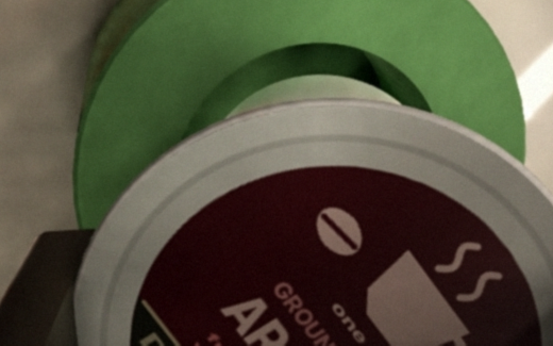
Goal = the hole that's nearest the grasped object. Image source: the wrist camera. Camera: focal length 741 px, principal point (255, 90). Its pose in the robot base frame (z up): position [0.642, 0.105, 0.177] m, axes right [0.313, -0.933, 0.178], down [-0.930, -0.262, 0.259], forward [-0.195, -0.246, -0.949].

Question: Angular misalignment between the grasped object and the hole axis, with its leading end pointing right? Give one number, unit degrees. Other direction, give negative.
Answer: 13
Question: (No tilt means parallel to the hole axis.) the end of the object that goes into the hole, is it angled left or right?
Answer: right
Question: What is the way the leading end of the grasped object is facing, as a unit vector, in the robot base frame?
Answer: [0.05, -0.22, -0.97]
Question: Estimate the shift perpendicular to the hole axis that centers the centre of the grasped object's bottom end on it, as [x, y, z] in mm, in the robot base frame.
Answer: [0.0, 0.1, 0.0]
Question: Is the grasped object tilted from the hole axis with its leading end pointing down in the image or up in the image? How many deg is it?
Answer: Down, 1°
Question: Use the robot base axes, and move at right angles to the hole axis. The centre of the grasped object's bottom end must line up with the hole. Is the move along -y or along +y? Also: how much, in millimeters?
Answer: +y, 0.1 mm
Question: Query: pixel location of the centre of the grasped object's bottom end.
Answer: (318, 188)
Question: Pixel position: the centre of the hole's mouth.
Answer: (312, 178)
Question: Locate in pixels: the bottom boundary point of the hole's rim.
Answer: (309, 302)
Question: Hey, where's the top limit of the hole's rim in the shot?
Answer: (314, 42)
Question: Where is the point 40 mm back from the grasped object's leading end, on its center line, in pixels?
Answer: (332, 335)
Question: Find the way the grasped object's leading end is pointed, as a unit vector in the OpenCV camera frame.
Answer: [0.05, -0.24, 0.97]
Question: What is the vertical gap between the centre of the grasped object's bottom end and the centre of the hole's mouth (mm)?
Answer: 3.8 mm
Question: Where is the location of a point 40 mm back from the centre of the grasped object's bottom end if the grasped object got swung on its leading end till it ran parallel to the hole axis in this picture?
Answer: (421, 341)
